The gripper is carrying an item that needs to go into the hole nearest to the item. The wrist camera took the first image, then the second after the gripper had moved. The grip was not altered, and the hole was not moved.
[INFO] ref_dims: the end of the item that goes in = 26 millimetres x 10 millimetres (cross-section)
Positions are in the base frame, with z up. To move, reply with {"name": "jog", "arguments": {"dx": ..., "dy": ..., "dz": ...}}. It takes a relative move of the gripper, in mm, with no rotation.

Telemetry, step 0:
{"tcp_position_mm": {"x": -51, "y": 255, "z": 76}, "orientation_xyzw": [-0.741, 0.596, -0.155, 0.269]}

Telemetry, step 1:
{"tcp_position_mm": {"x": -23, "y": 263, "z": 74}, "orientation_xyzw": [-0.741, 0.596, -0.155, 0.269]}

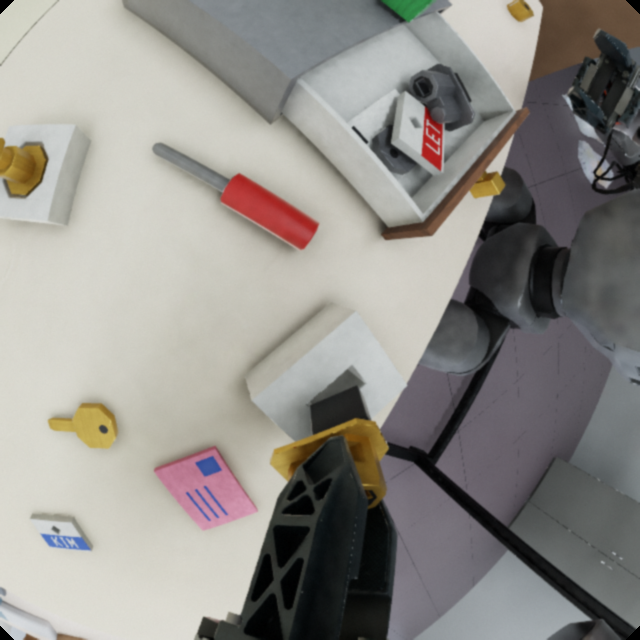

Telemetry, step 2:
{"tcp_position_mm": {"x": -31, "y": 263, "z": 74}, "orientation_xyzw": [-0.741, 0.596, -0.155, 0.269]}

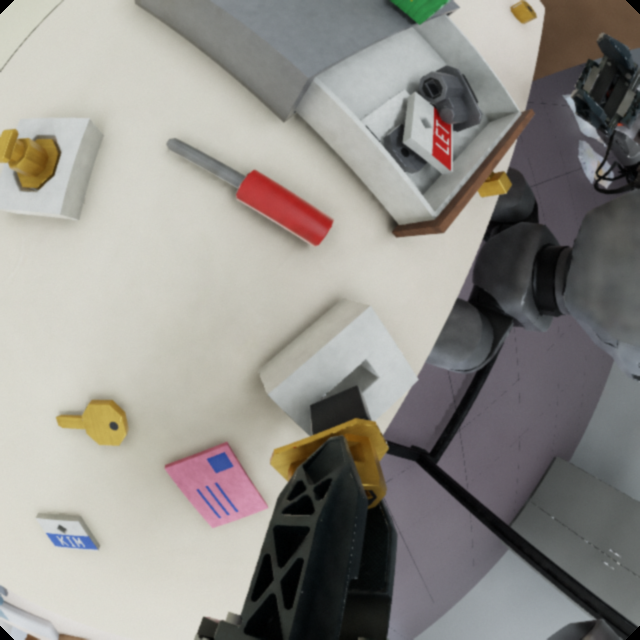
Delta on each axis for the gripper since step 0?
{"x": 20, "y": 8, "z": -2}
